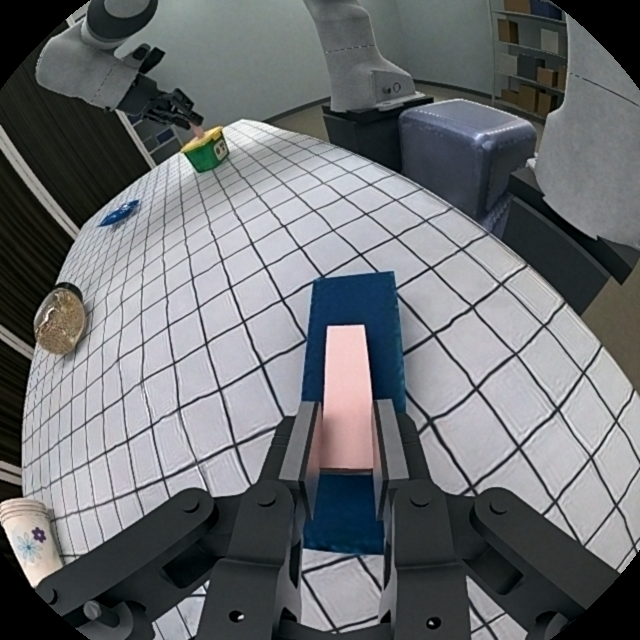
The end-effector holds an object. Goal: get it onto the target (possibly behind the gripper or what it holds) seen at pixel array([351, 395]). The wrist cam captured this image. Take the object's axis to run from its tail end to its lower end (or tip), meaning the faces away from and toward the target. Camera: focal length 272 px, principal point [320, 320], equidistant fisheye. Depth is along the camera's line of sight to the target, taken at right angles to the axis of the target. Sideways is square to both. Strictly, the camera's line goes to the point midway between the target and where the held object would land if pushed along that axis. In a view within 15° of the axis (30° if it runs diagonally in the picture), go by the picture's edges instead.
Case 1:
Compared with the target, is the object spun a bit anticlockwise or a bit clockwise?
anticlockwise
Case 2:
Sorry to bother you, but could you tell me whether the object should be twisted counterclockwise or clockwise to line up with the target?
Clockwise
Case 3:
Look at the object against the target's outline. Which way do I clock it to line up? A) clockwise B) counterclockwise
A
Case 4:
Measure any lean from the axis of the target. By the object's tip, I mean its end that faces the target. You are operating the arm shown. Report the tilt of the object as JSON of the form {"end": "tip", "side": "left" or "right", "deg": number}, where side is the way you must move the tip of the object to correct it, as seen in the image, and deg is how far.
{"end": "tip", "side": "right", "deg": 11.8}
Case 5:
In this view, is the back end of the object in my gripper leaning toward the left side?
No
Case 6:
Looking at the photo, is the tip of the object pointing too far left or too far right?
It's pointing too far left.
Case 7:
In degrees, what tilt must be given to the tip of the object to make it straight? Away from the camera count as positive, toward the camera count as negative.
+9.9°
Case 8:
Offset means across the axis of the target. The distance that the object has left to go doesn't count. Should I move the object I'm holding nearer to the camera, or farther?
I should move it farther.
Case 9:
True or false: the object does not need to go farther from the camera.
False
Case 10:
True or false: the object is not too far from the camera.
True
